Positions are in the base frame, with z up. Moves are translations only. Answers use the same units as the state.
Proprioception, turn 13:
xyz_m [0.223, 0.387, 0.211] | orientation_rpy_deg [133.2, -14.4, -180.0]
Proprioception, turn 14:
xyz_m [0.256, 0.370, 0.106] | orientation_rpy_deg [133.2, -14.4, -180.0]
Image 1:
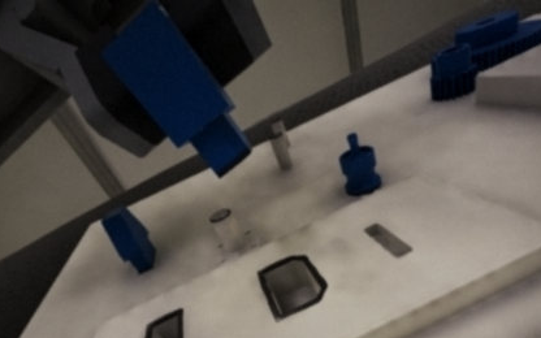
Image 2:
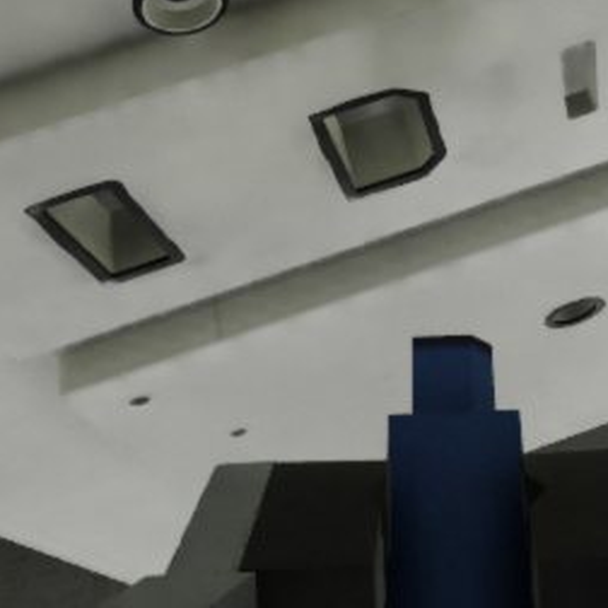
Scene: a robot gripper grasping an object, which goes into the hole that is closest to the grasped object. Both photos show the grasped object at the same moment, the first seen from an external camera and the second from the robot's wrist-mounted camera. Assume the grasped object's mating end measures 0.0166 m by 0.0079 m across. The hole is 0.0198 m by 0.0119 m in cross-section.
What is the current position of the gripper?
[0.256, 0.370, 0.106]
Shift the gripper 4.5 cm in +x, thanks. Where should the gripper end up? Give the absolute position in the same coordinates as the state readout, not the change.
[0.301, 0.370, 0.106]
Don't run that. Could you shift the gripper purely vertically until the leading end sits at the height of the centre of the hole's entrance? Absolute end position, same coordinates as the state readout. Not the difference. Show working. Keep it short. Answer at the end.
Now at [0.256, 0.370, 0.106]
Move by [0.000, 0.000, -0.033]
x: 0.256 + 0.000 = 0.256
y: 0.370 + 0.000 = 0.370
z: 0.106 - 0.033 = 0.073
So: [0.256, 0.370, 0.073]
